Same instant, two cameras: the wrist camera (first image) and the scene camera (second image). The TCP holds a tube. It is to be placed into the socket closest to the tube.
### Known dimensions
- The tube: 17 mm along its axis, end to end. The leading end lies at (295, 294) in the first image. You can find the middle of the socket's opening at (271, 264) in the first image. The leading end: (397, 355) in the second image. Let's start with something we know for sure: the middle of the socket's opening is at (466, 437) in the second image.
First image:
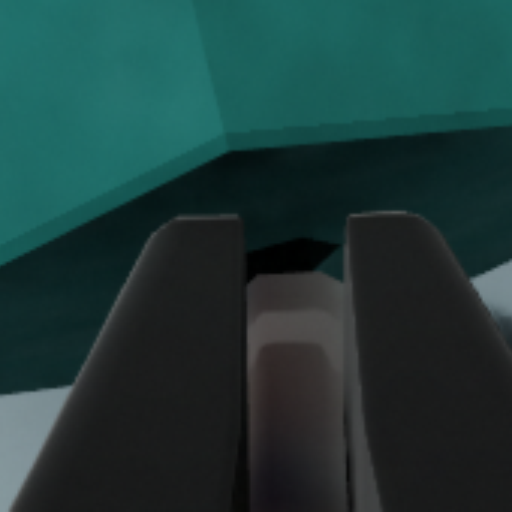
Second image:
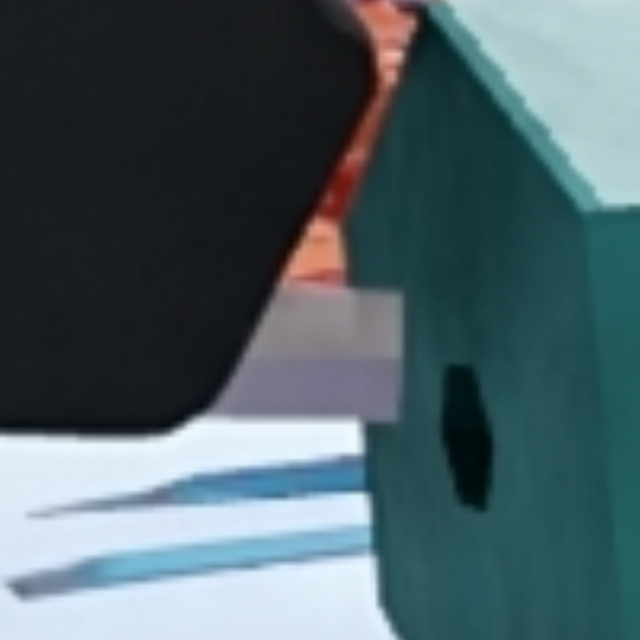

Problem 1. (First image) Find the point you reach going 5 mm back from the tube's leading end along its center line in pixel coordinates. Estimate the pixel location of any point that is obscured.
(296, 419)

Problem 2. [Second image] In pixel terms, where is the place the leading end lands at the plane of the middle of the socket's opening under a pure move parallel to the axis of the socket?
(464, 348)

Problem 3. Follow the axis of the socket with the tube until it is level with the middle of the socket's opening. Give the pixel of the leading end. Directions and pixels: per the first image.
(281, 238)

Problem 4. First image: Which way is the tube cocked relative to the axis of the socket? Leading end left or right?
right

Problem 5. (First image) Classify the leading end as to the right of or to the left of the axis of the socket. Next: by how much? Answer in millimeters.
right, 0.6 mm

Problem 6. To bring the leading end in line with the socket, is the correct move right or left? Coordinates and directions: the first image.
left

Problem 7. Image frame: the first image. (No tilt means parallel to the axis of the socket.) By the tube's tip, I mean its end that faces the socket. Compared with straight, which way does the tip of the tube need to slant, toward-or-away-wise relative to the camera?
Toward the camera

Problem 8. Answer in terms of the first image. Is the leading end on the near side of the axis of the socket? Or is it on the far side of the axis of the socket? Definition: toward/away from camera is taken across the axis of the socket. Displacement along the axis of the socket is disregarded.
near side

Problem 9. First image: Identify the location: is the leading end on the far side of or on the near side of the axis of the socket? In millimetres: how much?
near side, 3.2 mm

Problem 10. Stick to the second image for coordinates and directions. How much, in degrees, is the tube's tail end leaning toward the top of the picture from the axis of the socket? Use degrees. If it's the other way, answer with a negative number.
+8

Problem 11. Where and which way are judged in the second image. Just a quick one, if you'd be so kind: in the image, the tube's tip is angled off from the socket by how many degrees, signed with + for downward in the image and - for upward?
+8°
